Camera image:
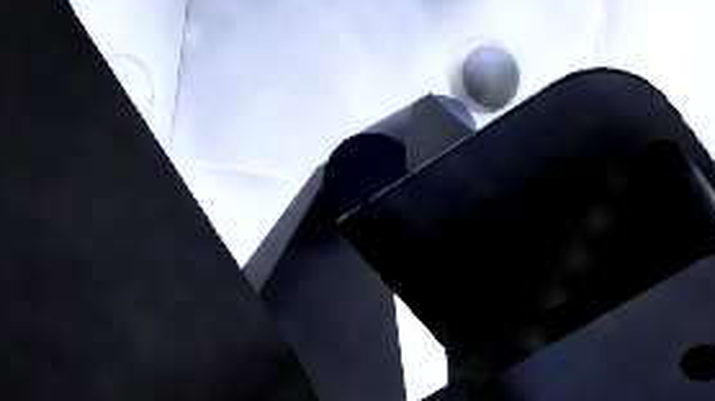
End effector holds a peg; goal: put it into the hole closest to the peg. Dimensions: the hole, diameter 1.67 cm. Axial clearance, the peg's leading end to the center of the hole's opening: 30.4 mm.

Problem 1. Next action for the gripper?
Tilt the peg's rear end 4° to the left and 4° toward the top of the picture, pivoting on its leading end. Shift the peg 2.1 mm to the right and 10.6 mm toward the top of the picture. Then slide it straight in.

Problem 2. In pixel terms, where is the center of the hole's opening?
(483, 76)

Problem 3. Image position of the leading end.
(438, 133)

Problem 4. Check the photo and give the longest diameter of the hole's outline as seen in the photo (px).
73

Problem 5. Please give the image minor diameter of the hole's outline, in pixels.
70

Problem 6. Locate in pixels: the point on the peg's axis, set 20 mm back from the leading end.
(415, 151)

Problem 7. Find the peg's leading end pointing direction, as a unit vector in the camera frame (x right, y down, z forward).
[0.29, 0.01, 0.96]

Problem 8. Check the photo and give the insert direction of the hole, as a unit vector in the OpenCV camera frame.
[0.35, 0.08, 0.93]

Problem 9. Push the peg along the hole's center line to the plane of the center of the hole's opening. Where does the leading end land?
(474, 122)
